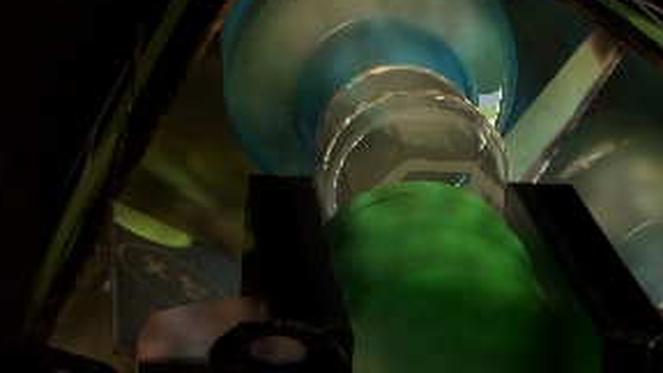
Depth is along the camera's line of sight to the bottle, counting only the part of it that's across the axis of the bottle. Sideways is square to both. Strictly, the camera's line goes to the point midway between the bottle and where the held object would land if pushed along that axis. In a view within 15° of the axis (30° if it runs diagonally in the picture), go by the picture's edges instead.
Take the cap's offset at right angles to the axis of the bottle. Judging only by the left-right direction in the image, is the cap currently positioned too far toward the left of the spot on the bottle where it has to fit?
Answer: Yes
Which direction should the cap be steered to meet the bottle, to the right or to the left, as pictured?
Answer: It should be steered to the right.
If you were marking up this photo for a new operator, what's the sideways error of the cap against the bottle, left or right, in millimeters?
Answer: Left, 4.2 mm
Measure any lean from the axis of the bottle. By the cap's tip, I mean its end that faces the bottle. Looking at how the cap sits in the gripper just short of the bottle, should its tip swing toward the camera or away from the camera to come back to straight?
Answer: Its tip should swing 4.9° away from the camera.
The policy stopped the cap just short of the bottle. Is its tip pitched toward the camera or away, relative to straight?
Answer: Its tip is pitched toward the camera.
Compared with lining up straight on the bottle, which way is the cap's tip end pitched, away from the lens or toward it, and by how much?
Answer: Toward the lens, 4.9°
